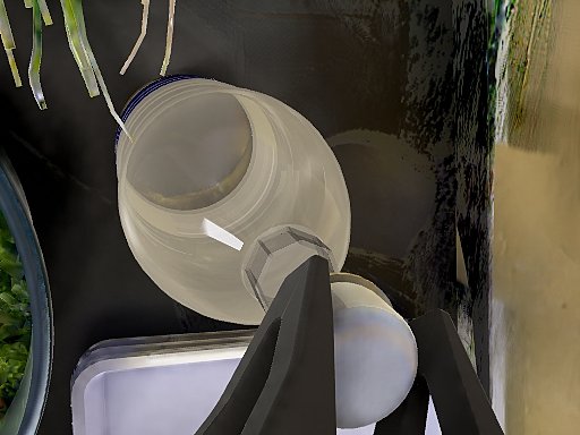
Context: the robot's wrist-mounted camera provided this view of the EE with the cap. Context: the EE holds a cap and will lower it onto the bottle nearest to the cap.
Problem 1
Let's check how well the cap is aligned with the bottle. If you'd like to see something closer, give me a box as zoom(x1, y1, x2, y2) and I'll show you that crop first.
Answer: zoom(200, 205, 430, 435)
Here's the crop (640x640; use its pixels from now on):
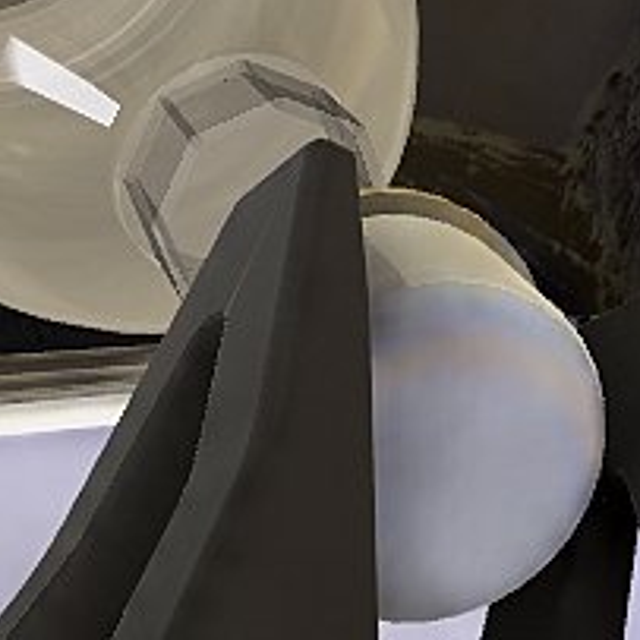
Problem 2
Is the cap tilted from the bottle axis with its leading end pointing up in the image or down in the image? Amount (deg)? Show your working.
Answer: Leading end at (368, 366)
10 mm back along its center line: (403, 414)
If it were straight, that would be at (408, 418)
The difference has a component of 5.1 px up in the image
At about 11.09 px/mm, that's 5.1 / 11.09 = 0.5 mm
Its rear end leans asin(0.5 / 10) = 3° that way, so its leading end points down in the image
Answer: down, 3°
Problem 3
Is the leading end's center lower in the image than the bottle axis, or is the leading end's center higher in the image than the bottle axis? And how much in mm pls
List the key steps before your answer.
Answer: Leading end at (368, 366), bottle at (276, 218)
Gap along the axis ≈ 26.5 mm
Pushed straight on, it lands at (281, 255)
Its miss has a component of 37.8 px down in the image
Scale that way ≈ 9.23 px/mm
Offset = 37.8 / 9.23 = 4.1 mm
Answer: lower, 4.1 mm
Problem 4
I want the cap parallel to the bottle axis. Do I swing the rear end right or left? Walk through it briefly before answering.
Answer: Leading end at (368, 366)
10 mm back along its center line: (403, 414)
If it were straight, that would be at (408, 418)
The difference has a component of 5.3 px left
At about 11.56 px/mm, that's 5.3 / 11.56 = 0.5 mm
Its rear end leans asin(0.5 / 10) = 3° that way, so its leading end points right
Answer: right
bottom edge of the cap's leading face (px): (367, 537)
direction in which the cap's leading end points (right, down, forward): [-0.22, -0.21, 0.95]
